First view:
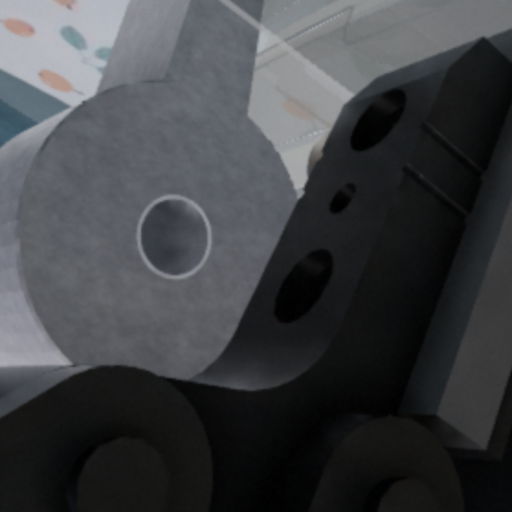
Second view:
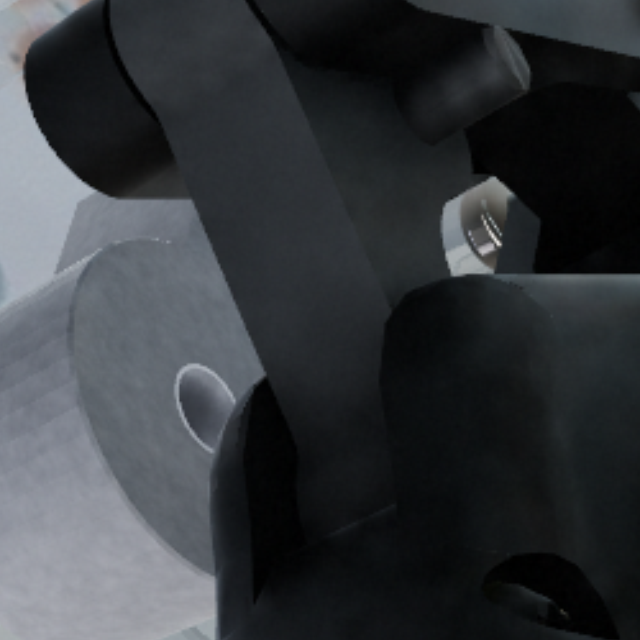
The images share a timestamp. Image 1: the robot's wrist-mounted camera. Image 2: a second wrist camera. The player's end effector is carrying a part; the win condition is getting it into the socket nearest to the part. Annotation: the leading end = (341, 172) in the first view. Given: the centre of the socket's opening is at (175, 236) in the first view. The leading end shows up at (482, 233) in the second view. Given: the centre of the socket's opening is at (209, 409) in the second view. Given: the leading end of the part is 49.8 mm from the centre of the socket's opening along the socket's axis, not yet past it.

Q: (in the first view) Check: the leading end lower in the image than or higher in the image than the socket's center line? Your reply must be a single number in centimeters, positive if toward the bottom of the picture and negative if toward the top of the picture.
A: -0.38
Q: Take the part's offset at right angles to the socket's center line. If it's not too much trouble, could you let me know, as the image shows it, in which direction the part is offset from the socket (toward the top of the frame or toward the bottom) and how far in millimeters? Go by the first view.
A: Toward the top of the frame, 3.8 mm
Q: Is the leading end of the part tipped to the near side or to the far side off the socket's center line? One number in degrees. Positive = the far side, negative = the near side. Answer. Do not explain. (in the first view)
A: +5
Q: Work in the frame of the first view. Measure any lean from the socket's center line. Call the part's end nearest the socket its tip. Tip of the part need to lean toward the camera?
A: Yes
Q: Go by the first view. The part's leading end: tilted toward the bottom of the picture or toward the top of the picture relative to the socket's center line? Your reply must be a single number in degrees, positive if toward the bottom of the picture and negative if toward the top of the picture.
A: -4
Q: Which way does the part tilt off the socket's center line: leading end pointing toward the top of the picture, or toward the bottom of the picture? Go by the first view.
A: up
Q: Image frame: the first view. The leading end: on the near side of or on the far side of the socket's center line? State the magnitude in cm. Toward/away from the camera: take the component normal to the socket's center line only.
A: near side, 0.20 cm
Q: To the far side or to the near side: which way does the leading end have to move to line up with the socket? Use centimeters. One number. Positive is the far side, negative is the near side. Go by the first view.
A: +0.20
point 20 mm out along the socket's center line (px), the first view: (237, 223)
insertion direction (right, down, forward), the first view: [-0.58, 0.21, 0.79]
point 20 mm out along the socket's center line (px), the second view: (318, 354)
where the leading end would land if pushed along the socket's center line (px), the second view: (194, 383)
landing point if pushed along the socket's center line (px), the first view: (160, 216)
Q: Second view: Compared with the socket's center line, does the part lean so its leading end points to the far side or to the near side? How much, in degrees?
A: far side, 7 degrees
